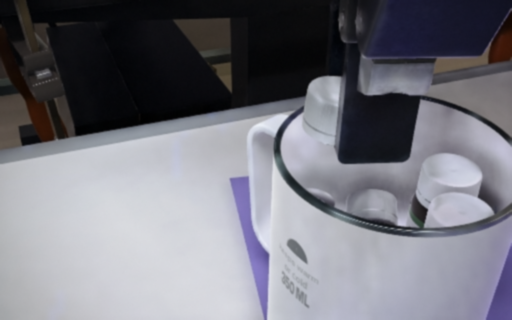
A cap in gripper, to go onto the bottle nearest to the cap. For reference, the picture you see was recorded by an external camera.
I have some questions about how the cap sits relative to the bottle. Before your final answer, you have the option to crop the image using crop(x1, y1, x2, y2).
crop(230, 80, 420, 270)
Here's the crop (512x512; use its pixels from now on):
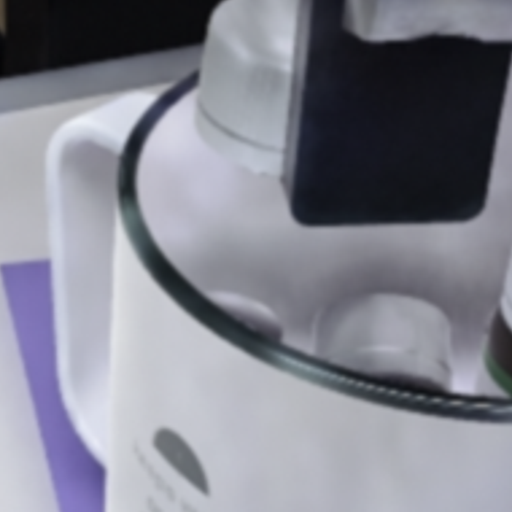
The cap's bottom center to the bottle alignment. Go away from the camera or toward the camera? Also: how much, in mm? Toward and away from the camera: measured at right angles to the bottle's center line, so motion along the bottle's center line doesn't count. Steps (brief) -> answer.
Bottom at (286, 131), bottle at (221, 328)
Gap along the axis ≈ 35.3 mm
Pushed straight on, it lands at (261, 367)
Its miss has a component of 33.8 px toward the camera
Scale that way ≈ 4.86 px/mm
Offset = 33.8 / 4.86 = 7.0 mm
Answer: away, 7.0 mm
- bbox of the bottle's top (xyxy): [160, 291, 282, 368]
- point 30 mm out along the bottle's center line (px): (237, 134)
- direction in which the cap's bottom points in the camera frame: [-0.08, 0.83, 0.56]
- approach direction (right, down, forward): [-0.02, 0.82, 0.57]
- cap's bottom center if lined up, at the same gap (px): (241, 96)
